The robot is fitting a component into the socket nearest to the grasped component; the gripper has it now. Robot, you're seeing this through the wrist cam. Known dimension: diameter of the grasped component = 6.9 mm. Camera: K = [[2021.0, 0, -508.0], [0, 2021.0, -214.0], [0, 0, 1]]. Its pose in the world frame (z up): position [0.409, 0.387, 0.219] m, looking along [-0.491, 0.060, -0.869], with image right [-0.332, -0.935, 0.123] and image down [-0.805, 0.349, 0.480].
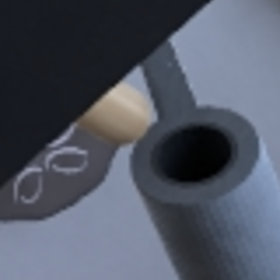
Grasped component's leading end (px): [128, 120]
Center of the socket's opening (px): [194, 154]
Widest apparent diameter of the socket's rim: 76 px
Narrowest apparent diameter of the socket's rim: 55 px
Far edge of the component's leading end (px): [116, 98]
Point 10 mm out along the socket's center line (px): [168, 95]
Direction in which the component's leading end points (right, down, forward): [0.74, 0.43, 0.52]
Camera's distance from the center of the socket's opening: 24.8 cm
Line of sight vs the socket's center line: 44°
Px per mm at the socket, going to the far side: 6.6
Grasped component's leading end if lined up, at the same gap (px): [183, 130]
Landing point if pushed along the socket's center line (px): [139, 144]

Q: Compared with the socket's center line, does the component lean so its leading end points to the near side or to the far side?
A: Far side

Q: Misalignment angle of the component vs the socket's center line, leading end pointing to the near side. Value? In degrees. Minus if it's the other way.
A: -13

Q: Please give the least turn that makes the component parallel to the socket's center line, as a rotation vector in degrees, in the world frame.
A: [-1, 9, -23]

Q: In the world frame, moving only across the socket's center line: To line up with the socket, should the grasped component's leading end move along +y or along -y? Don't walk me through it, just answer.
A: -y

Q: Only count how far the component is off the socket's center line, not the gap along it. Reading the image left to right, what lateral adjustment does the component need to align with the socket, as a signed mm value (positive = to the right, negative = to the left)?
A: +5.2 mm

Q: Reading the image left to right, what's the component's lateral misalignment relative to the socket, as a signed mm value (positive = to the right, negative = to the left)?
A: -5.2 mm

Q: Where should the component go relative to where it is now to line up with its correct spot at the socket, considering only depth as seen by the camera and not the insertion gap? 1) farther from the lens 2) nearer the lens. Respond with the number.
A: 2

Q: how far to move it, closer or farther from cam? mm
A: closer, 4.3 mm
